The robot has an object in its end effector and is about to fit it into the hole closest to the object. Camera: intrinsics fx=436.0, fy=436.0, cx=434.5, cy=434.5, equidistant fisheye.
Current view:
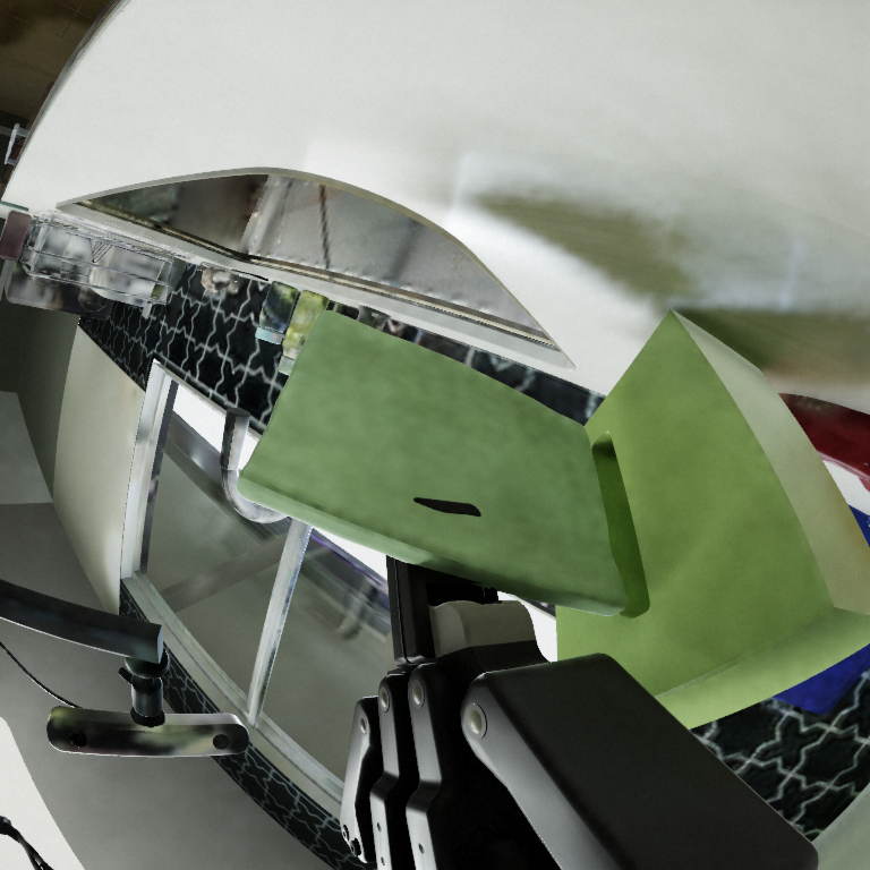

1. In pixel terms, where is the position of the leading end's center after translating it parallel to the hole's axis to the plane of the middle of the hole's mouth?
[614, 518]

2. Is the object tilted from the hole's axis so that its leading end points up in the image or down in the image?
down

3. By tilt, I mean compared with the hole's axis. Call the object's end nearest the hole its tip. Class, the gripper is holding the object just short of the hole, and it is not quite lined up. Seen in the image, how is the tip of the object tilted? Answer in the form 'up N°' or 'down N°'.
down 2°

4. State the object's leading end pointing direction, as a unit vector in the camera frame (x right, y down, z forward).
[0.89, 0.37, 0.26]

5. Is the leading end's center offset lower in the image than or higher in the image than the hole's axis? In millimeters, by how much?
lower, 0.7 mm

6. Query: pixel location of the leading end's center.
[598, 513]

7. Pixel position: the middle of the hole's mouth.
[613, 516]

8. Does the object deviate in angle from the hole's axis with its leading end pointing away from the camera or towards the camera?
away

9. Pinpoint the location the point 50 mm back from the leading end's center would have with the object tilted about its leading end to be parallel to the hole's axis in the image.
[460, 465]
